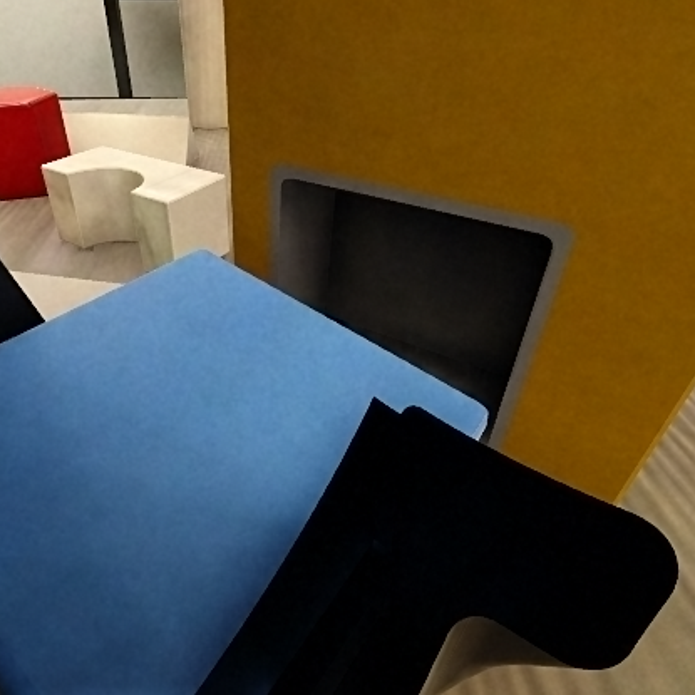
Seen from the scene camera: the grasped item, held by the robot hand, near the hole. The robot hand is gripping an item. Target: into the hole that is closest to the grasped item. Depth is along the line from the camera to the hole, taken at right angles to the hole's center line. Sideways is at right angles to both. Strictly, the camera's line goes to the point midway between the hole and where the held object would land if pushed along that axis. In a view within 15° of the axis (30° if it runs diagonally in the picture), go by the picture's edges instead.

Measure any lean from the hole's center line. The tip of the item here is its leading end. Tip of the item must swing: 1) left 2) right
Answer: 1

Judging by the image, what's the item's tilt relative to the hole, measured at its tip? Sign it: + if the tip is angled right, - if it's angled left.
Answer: 8°

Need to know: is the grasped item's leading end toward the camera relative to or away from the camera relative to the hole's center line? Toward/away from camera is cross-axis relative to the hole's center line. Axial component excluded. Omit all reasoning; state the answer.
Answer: Toward

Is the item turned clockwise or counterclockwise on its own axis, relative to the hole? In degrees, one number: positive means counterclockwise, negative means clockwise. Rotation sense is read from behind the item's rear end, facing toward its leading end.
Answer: -6

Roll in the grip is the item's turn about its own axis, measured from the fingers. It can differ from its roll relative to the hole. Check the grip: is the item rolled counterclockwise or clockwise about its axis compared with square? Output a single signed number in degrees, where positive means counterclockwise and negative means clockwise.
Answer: -9

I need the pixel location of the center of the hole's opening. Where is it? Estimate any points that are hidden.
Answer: (386, 316)

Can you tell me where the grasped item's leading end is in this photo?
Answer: (303, 426)

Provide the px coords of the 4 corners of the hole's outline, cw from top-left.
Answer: (279, 175), (562, 238), (485, 448), (276, 363)

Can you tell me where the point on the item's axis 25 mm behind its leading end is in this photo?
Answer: (79, 627)

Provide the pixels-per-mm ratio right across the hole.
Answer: 7.1

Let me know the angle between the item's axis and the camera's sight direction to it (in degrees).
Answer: 55 degrees

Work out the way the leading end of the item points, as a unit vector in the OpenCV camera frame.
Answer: [0.65, -0.44, 0.62]

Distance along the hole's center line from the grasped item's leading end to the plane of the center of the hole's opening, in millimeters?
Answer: 27.9 mm

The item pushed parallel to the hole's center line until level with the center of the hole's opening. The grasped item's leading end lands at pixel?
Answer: (405, 298)

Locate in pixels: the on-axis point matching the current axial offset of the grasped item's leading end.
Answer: (283, 442)
